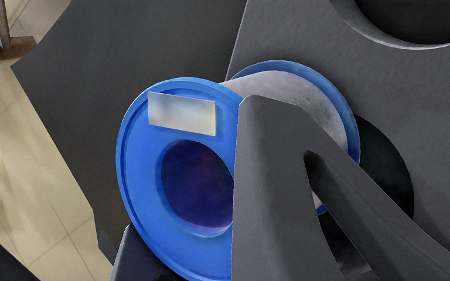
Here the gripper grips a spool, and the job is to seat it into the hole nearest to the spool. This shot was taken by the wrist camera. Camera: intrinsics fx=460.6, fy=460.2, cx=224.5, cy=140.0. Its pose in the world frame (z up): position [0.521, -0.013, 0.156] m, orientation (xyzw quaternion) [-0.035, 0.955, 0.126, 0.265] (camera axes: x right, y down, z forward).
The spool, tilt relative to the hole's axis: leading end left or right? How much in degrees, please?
Right, 3°
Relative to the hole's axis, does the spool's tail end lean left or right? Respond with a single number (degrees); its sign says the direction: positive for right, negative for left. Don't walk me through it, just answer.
-3
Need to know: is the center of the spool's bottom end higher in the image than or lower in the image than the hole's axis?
Higher
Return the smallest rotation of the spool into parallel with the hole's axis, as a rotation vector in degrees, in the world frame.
[2, -3, 0]
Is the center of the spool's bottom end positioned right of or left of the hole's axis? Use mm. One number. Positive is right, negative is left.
-11
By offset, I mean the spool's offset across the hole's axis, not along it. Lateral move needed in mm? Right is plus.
11 mm
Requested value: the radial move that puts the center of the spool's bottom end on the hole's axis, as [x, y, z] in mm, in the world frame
[-11.3, 14.9, 0.0]
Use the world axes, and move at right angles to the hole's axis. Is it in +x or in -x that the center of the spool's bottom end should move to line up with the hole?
-x
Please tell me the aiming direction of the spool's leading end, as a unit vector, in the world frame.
[-0.06, -0.04, -1.00]
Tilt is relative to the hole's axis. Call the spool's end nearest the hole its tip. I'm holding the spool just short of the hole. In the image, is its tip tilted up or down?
Up
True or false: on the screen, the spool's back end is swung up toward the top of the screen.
False
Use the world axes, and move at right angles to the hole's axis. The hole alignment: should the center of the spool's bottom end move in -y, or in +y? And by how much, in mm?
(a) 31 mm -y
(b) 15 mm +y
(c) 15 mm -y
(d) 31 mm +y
b
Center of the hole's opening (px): (319, 193)
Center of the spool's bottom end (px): (281, 141)
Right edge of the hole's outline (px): (413, 212)
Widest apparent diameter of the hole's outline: 184 px
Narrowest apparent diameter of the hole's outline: 159 px
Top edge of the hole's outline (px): (324, 105)
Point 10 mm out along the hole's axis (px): (306, 204)
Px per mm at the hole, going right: 3.3
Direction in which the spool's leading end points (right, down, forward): [0.56, -0.26, 0.79]
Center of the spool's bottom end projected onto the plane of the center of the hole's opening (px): (285, 139)
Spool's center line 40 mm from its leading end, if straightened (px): (205, 182)
